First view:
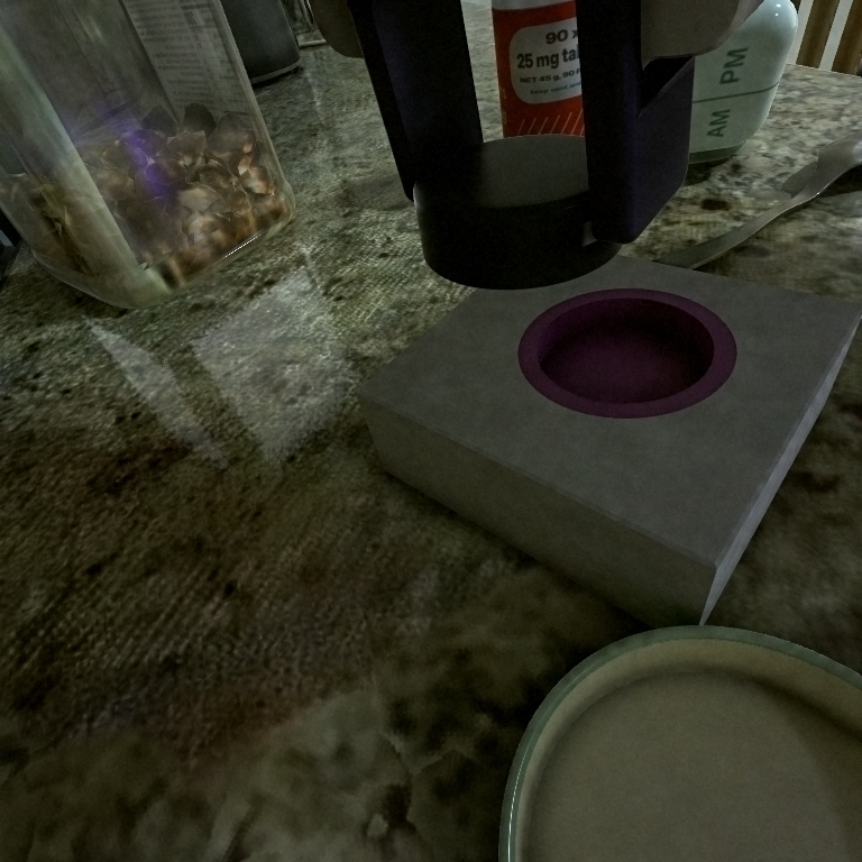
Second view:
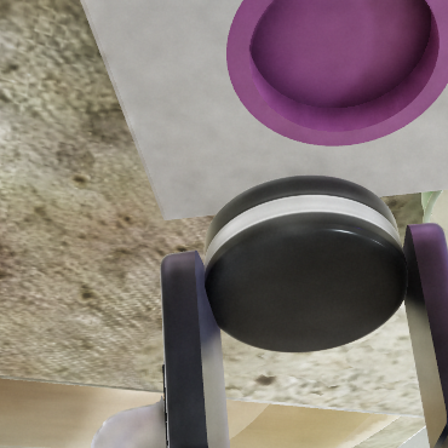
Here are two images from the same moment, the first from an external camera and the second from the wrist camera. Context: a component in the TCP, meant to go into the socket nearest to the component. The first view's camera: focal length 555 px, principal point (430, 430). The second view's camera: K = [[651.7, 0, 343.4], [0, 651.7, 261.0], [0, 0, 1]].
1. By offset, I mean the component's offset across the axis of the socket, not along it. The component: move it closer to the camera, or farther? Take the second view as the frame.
Closer
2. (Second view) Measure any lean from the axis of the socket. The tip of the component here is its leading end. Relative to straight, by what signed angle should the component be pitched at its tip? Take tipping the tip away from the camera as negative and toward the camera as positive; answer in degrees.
+4°
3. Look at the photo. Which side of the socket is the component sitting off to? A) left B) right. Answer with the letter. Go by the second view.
A
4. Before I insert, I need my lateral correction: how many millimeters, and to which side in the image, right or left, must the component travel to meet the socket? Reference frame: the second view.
14.9 mm, right
